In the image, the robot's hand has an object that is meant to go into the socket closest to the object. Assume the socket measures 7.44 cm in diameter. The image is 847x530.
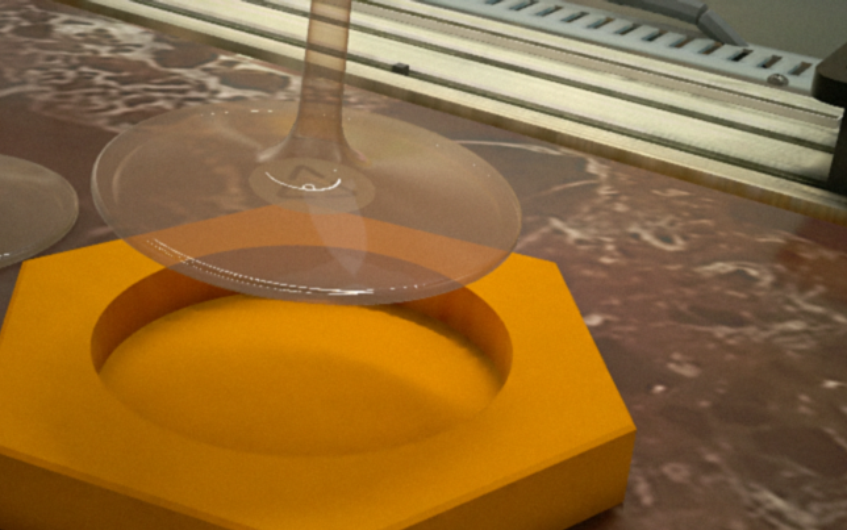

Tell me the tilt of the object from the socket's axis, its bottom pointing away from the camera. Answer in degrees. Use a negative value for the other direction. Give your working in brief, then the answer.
Bottom at (311, 195)
30 mm back along its center line: (329, 20)
If it were straight, that would be at (316, 16)
The difference has a component of 2.5 px towards the camera
At about 1.82 px/mm, that's 2.5 / 1.82 = 1.4 mm
Its back end leans asin(1.4 / 30) = 3° that way, so its bottom points away from the camera
=> 3
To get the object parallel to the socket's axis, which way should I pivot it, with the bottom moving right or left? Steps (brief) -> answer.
Bottom at (311, 195)
30 mm back along its center line: (329, 20)
If it were straight, that would be at (316, 16)
The difference has a component of 13.1 px right
At about 6.52 px/mm, that's 13.1 / 6.52 = 2.0 mm
Its back end leans asin(2.0 / 30) = 4° that way, so its bottom points left
=> right
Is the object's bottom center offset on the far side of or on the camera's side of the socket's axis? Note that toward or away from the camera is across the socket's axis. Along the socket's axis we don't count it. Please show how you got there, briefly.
Bottom at (311, 195), socket at (306, 335)
Gap along the axis ≈ 28.7 mm
Pushed straight in, it lands at (307, 345)
Its miss has a component of 9.2 px towards the camera
Scale that way ≈ 2.82 px/mm
Offset = 9.2 / 2.82 = 3.3 mm
=> camera's side
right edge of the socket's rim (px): (511, 341)
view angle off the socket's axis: 60 degrees
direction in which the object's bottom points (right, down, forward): [-0.15, 0.85, 0.51]
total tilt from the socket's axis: 5 degrees
